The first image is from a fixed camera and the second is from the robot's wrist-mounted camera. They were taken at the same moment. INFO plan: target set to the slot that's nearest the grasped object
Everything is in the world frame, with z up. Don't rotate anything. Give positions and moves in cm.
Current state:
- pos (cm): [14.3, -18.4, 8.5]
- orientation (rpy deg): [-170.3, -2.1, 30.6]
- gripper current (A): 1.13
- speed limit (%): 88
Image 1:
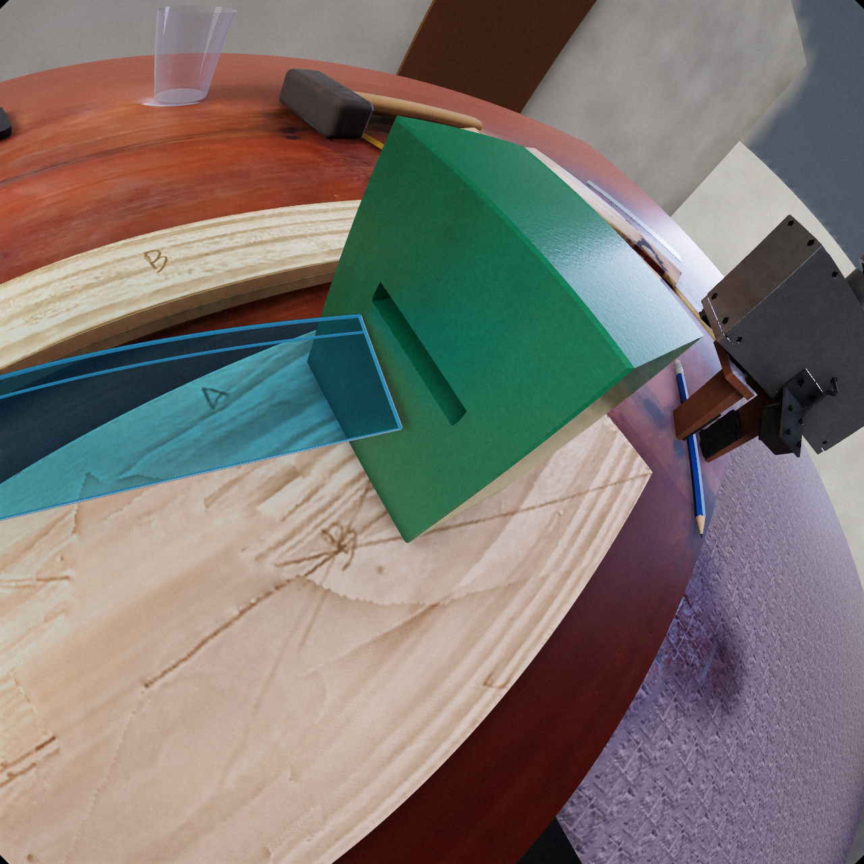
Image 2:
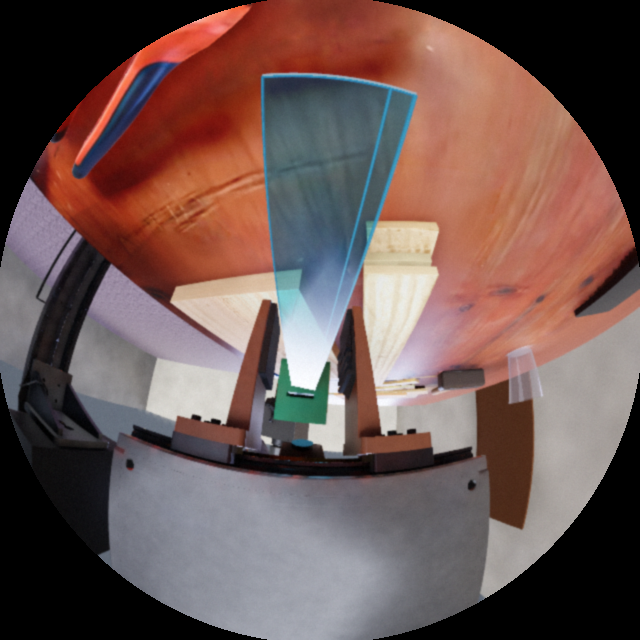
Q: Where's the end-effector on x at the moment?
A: 14.3 cm
